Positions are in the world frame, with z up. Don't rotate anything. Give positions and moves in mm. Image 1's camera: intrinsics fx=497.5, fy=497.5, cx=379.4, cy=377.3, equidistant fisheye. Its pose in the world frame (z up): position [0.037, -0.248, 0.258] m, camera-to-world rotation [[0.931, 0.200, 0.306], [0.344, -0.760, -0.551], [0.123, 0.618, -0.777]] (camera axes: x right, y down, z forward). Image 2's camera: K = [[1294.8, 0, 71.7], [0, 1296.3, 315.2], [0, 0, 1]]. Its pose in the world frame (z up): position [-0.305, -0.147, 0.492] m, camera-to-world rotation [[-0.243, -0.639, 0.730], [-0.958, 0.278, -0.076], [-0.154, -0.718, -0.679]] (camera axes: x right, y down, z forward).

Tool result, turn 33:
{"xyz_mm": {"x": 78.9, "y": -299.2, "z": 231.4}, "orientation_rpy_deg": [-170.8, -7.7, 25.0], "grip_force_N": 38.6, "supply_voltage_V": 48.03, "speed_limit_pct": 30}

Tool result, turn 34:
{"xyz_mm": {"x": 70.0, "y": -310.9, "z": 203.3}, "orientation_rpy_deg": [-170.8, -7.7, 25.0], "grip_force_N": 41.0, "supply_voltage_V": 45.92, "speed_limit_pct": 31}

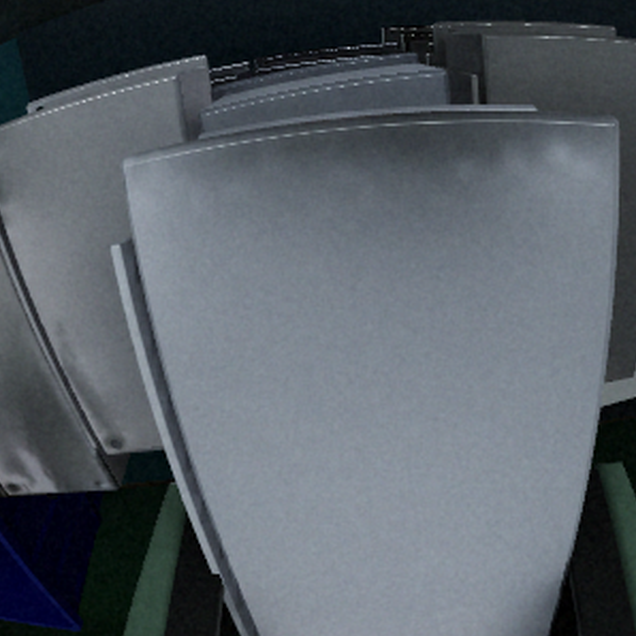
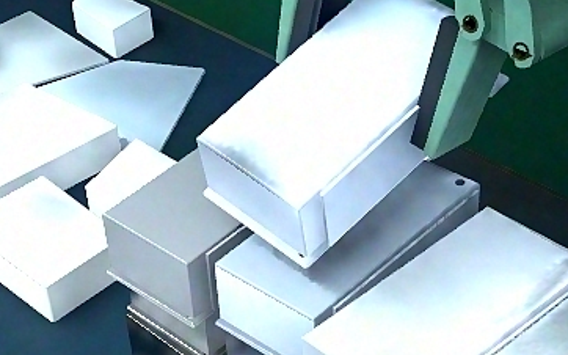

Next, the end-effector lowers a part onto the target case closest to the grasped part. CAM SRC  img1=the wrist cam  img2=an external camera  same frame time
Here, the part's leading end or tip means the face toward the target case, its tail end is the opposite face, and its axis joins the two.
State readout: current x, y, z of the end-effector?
{"x": 70.0, "y": -310.9, "z": 203.3}
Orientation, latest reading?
[-170.8, -7.7, 25.0]
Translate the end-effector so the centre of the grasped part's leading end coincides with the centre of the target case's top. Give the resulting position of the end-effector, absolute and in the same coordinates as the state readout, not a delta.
{"x": 64.1, "y": -306.6, "z": 166.9}
